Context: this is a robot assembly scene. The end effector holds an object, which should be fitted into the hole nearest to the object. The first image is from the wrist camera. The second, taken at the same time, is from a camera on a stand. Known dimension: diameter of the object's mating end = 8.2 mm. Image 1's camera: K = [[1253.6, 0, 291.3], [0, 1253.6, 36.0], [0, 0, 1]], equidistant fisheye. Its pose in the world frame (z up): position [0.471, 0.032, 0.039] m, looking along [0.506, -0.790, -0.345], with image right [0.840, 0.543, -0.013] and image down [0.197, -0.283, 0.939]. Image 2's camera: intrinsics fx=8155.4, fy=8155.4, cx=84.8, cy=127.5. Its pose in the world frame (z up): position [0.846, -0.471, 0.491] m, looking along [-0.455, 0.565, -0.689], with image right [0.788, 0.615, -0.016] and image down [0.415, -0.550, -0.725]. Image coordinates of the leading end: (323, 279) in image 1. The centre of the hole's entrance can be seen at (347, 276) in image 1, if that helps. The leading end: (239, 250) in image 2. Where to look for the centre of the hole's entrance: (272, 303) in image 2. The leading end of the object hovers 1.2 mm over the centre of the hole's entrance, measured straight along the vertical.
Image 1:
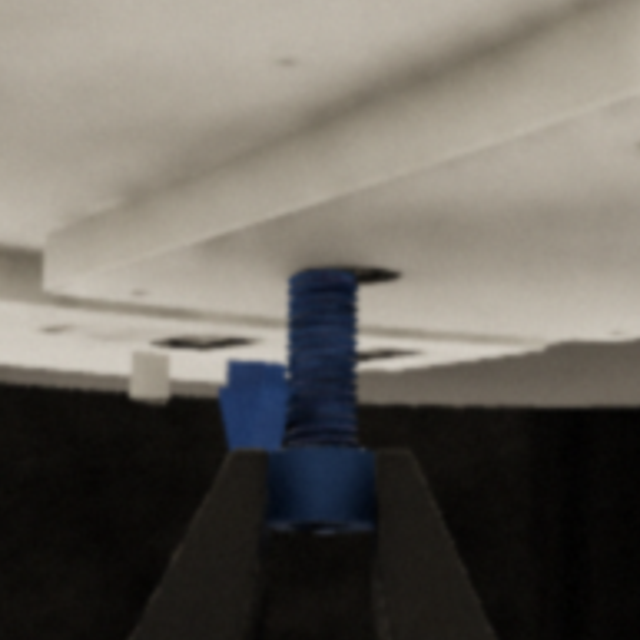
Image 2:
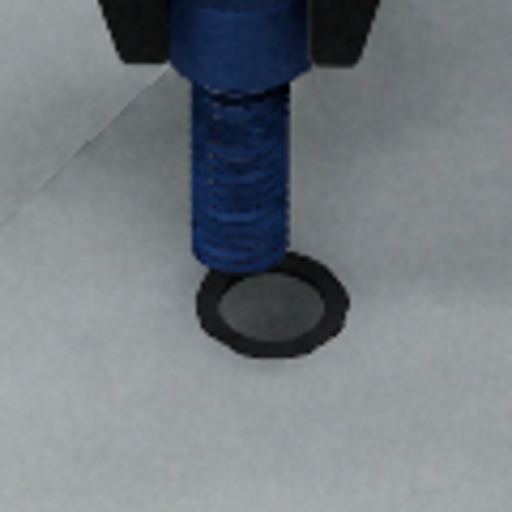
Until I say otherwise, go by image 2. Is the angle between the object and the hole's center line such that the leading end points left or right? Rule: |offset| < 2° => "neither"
neither
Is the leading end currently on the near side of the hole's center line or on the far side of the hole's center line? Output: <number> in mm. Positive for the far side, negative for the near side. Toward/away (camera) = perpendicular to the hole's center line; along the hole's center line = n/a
5.1
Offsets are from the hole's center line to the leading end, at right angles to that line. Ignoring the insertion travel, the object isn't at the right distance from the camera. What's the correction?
Bring it closer to the camera.
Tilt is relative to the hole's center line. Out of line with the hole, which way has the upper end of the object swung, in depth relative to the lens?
Away from the lens
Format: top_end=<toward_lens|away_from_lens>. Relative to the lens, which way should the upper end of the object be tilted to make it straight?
top_end=toward_lens
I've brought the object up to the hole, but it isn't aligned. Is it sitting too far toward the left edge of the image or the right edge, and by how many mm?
The left edge, 2.7 mm
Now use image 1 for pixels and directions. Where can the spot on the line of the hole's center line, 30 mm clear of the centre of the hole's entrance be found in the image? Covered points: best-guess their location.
(346, 528)
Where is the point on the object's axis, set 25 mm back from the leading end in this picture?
(322, 495)
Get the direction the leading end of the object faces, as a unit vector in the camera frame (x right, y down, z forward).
[0.01, -0.88, 0.47]
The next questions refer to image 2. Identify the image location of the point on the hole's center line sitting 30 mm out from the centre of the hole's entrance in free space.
(271, 37)
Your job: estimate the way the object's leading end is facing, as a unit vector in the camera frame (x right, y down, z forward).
[0.00, 0.81, 0.58]
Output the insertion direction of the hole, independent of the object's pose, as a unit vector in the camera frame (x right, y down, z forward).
[0.02, 0.72, 0.69]
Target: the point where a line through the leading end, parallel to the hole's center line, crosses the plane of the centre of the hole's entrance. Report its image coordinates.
(239, 260)
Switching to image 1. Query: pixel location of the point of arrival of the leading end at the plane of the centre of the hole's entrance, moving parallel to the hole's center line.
(323, 269)
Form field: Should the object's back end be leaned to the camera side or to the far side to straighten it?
The back end should be leaned 8.0° to the far side.
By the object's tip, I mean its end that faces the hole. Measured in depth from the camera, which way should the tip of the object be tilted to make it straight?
Toward the camera
